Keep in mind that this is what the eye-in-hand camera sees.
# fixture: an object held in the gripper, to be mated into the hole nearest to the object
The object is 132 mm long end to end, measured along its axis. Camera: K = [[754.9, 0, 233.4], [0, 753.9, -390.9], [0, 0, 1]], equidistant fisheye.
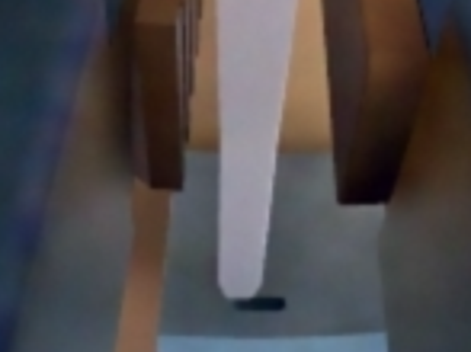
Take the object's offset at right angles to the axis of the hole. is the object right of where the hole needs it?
no
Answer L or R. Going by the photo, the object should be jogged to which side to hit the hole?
R
